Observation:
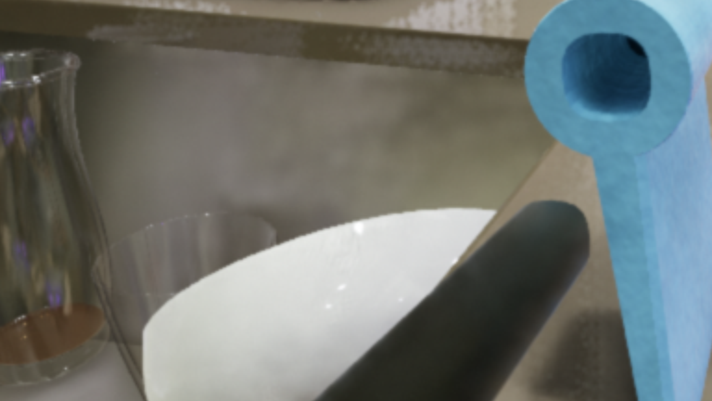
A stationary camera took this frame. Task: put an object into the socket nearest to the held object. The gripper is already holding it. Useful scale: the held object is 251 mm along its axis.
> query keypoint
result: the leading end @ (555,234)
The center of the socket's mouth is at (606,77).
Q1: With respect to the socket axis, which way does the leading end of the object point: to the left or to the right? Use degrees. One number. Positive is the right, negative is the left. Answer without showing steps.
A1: -1

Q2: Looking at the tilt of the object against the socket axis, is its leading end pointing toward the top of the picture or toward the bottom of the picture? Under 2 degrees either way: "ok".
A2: down

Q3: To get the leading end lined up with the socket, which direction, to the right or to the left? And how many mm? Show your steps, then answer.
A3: Leading end at (555,234), socket at (606,77)
Gap along the axis ≈ 26.2 mm
Pushed straight in, it lands at (615,148)
Its miss has a component of 8.3 px to the right
Scale that way ≈ 7.38 px/mm
Offset = 8.3 / 7.38 = 1.1 mm
Answer: 1.1 mm left

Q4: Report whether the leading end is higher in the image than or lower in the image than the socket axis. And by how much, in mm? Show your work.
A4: Leading end at (555,234), socket at (606,77)
Gap along the axis ≈ 26.2 mm
Pushed straight in, it lands at (615,148)
Its miss has a component of 70.6 px toward the bottom of the picture
Scale that way ≈ 7.32 px/mm
Offset = 70.6 / 7.32 = 9.6 mm
Answer: 9.6 mm lower

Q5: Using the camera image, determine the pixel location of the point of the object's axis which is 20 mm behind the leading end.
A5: (481,321)

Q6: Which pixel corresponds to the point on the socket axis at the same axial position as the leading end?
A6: (542,142)
